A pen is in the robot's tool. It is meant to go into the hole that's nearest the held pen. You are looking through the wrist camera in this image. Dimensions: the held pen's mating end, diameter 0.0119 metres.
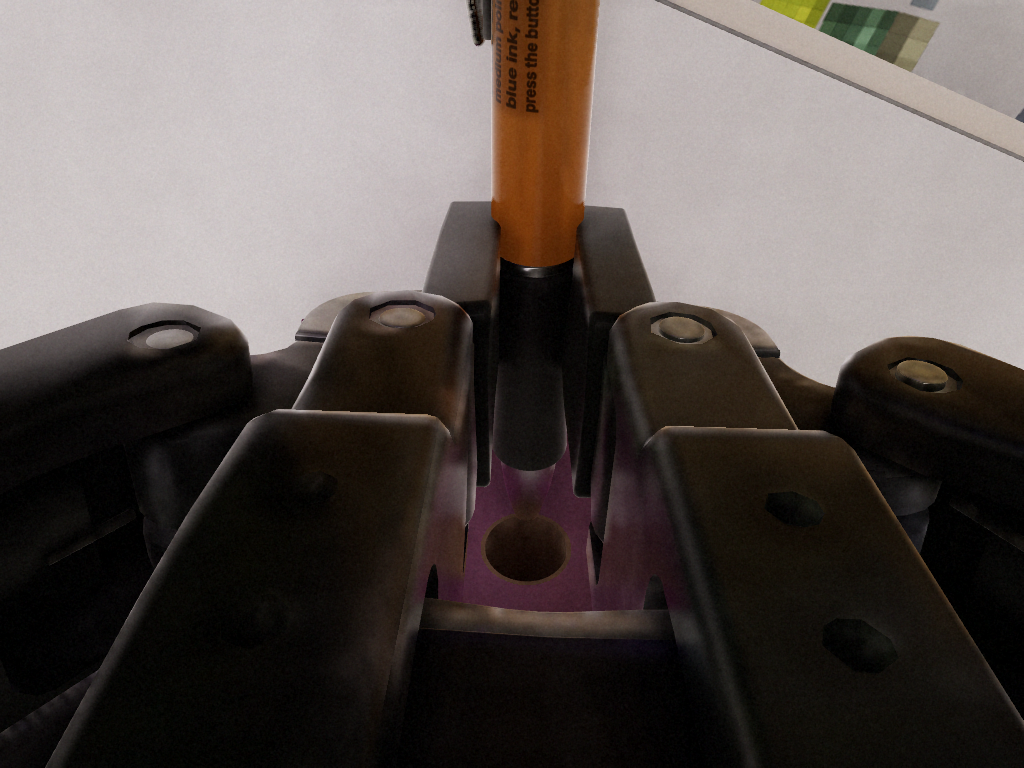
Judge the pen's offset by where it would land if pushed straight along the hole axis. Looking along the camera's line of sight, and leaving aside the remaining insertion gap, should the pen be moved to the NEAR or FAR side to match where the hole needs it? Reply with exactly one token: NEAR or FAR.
NEAR

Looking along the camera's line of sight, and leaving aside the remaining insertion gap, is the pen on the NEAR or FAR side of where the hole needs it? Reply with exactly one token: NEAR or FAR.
FAR
